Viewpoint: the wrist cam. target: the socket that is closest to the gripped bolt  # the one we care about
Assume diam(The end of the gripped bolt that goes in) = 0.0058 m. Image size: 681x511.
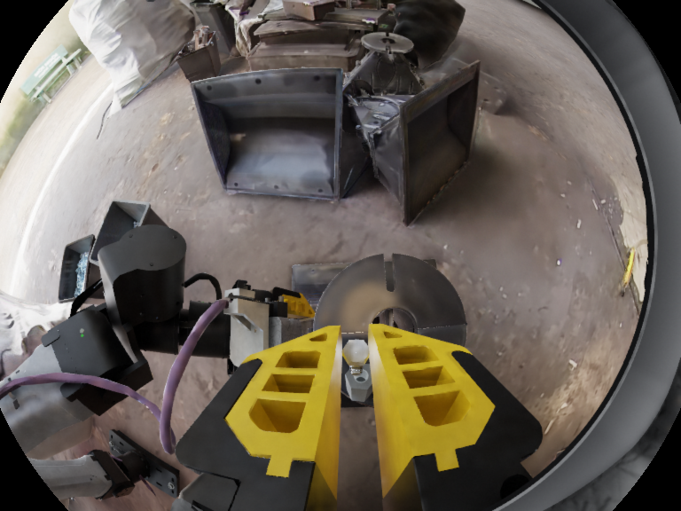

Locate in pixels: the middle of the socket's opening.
[361, 375]
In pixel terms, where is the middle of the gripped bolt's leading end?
[356, 370]
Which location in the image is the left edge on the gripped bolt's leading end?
[349, 371]
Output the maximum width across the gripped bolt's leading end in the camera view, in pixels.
13
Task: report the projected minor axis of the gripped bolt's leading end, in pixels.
12
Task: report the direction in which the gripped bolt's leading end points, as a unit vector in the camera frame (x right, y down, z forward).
[0.05, 0.71, 0.70]
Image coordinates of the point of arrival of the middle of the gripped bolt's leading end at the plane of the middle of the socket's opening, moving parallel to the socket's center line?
[355, 380]
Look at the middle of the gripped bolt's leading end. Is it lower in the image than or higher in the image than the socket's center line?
Lower
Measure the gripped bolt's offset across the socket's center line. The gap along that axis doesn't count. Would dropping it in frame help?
No
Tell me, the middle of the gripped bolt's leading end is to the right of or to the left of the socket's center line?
Left
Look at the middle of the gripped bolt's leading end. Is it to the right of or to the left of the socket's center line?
Left
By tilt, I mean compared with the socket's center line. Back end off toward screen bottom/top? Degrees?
Toward screen top, 3°
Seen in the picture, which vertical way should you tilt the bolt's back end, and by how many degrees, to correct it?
Down, 3°
